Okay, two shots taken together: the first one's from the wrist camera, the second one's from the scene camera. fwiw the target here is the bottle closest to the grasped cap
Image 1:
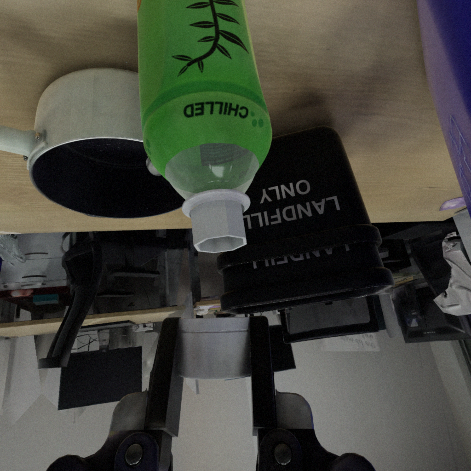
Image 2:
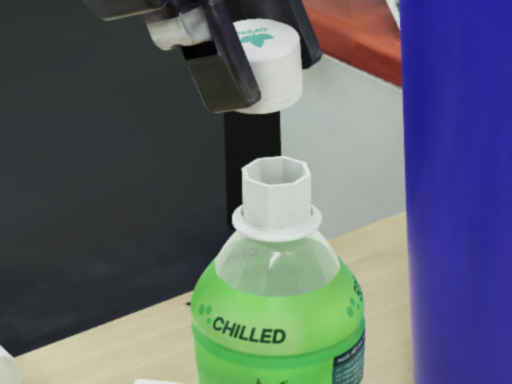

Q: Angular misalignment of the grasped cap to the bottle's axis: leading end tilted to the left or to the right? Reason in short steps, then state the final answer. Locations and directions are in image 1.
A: Leading end at [216, 317]
20 mm back along its center line: [216, 370]
If it were straight, that would be at [221, 370]
The difference has a component of 5.6 px to the left
At about 2.61 px/mm, that's 5.6 / 2.61 = 2.1 mm
Its rear end leans asin(2.1 / 20) = 6° that way, so its leading end points to the right
So: Right
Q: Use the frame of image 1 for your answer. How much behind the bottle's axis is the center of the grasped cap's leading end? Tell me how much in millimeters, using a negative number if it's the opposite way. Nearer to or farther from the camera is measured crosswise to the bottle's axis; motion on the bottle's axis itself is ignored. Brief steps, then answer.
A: Image 1: leading end at [216, 317], bottle at [220, 244]
Image 2: leading end at [258, 91], bottle at [276, 171]
Let g be the gap along the axis, d the offset away from image 1's camera, and s the offset to the right in image 1
s ≈ -5.4 mm
In image 1 it looks 29.0 mm out along the axis: 0.95 g + 0.31 d + 0.01 s = 29.0
In image 2 it looks -5.6 mm across the axis (right is positive): 0.75 d + 0.67 s = -5.6
Solving: g = 31.4 mm, d = -2.6 mm
So: -2.6
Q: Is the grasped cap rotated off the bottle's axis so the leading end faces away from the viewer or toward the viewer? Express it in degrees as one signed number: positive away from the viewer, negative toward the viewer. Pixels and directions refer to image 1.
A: -4
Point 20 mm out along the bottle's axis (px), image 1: [226, 288]
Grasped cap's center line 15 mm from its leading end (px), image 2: [257, 53]
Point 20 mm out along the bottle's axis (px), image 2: [275, 119]
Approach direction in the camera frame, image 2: [0.02, 0.89, 0.46]
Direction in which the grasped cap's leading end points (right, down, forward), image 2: [0.04, 0.83, 0.56]
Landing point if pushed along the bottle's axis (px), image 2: [260, 174]
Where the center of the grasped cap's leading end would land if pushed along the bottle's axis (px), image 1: [208, 244]
